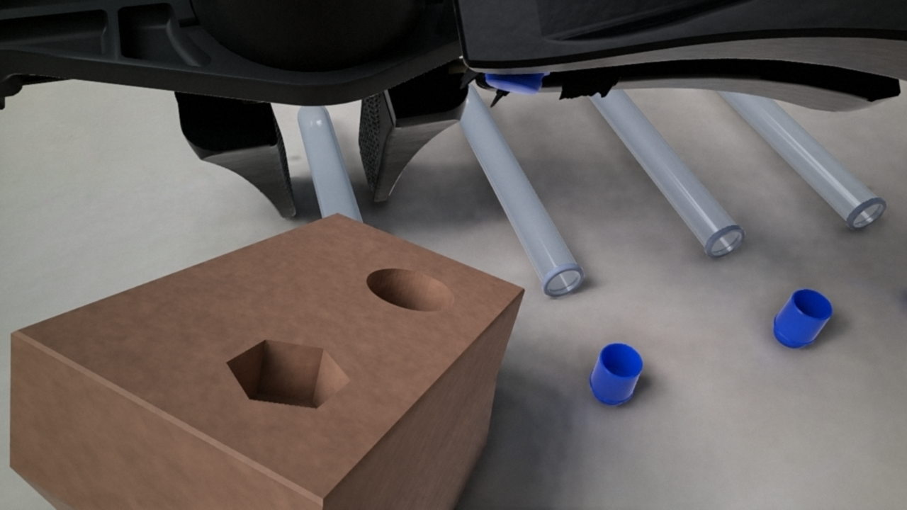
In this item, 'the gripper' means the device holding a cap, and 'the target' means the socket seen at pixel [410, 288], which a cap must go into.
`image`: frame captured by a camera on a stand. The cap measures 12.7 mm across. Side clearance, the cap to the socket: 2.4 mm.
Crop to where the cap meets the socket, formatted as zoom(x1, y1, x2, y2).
zoom(220, 10, 620, 410)
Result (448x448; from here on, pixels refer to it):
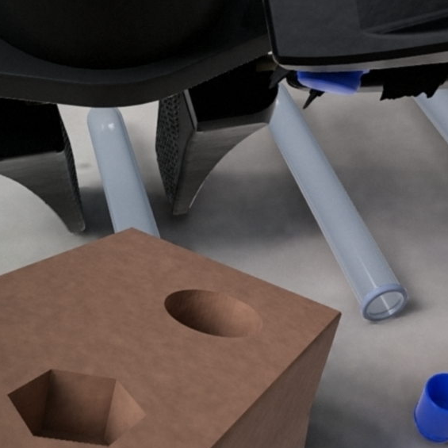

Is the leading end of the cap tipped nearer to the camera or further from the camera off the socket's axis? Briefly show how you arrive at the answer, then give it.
If it were straight, the cap would be seen about 84° from end-on
It's seen about 98° from end-on
Its tail end leans 98 - 84 = 14° further from the camera, so its leading end points nearer to the camera
=> nearer

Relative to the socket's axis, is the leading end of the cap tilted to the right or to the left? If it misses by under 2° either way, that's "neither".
right

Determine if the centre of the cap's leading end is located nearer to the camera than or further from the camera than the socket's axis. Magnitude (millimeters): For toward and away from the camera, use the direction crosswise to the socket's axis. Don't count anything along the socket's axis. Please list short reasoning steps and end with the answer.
Leading end at (326, 88), socket at (213, 312)
Gap along the axis ≈ 40.5 mm
Pushed straight in, it lands at (266, 301)
Its miss has a component of 24.5 px further from the camera
Scale that way ≈ 2.25 px/mm
Offset = 24.5 / 2.25 = 10.9 mm
=> further, 10.9 mm
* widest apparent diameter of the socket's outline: 100 px
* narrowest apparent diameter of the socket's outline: 42 px
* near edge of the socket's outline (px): (206, 333)
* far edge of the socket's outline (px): (220, 293)
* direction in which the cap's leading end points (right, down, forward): [-0.21, 0.97, 0.12]
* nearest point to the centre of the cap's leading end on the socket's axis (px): (273, 81)
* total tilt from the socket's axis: 15°
